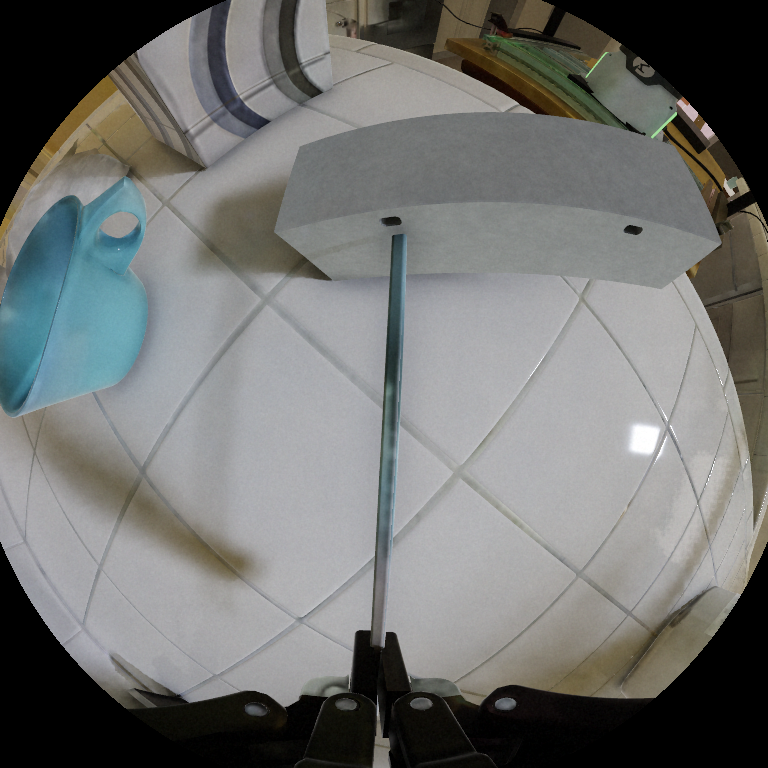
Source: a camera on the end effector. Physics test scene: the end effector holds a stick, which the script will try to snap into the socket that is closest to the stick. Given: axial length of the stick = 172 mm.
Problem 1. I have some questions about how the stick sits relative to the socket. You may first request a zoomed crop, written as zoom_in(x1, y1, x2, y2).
zoom_in(340, 190, 490, 340)
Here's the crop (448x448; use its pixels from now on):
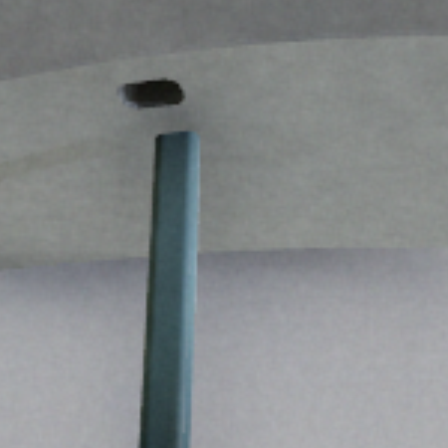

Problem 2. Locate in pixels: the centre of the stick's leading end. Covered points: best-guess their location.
[177, 139]

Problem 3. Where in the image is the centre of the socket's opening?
[150, 94]

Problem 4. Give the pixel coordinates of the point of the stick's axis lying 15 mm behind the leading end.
[172, 269]

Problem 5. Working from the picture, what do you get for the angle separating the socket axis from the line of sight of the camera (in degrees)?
54.0

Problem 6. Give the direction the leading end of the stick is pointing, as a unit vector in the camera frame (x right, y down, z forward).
[0.05, -0.99, 0.12]

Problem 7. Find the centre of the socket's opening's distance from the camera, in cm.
8.5 cm

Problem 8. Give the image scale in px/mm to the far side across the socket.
5.9

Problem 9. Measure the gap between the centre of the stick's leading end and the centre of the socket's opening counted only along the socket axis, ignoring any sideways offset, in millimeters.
2

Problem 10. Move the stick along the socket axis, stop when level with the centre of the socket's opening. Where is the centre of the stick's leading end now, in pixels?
[178, 124]

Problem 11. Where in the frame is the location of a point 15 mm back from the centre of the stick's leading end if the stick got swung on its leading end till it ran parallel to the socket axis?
[171, 273]

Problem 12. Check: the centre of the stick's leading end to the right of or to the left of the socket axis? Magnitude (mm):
3 mm right

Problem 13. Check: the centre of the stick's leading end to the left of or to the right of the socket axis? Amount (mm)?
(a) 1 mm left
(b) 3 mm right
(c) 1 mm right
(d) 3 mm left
b

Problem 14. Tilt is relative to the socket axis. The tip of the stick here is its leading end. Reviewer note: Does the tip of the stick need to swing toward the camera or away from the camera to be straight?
The tip needs to swing 3.2° toward the camera.

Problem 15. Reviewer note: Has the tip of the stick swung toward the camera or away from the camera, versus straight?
The tip has swung 3.2° away from the camera.

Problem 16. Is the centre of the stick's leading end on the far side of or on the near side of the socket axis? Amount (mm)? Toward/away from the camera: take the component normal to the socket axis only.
5 mm to the far side

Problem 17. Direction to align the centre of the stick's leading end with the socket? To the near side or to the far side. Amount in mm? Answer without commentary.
5 mm to the near side
